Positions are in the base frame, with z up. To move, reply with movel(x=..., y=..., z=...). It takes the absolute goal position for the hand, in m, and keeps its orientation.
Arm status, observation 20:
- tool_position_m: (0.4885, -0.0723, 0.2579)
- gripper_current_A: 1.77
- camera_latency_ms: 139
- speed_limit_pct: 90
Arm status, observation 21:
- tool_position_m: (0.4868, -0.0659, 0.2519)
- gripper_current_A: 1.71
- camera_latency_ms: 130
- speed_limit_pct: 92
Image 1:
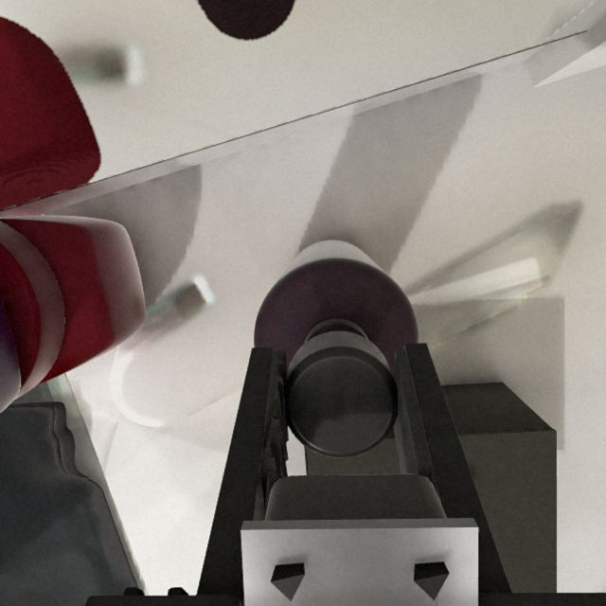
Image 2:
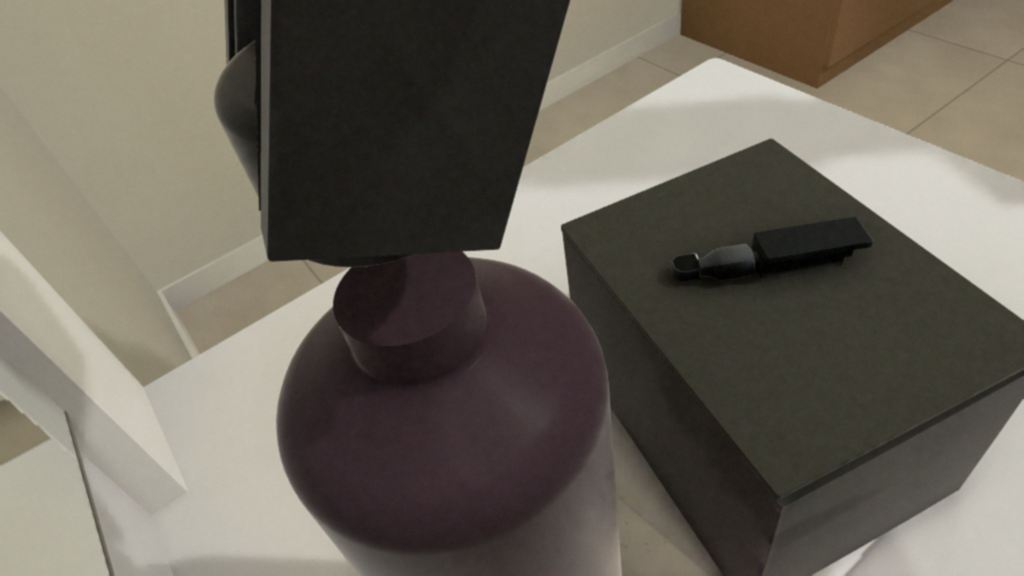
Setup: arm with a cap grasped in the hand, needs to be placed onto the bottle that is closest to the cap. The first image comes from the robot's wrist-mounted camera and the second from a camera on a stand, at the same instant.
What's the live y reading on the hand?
-0.0659

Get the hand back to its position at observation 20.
movel(x=0.4885, y=-0.0723, z=0.2579)

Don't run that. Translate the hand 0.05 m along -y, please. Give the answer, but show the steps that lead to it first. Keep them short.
Now at (0.4868, -0.0659, 0.2519)
Move by (0.0000, -0.0500, 0.0000)
x: 0.4868 + 0.0000 = 0.4868
y: -0.0659 - 0.0500 = -0.1159
z: 0.2519 + 0.0000 = 0.2519
Final answer: movel(x=0.4868, y=-0.1159, z=0.2519)
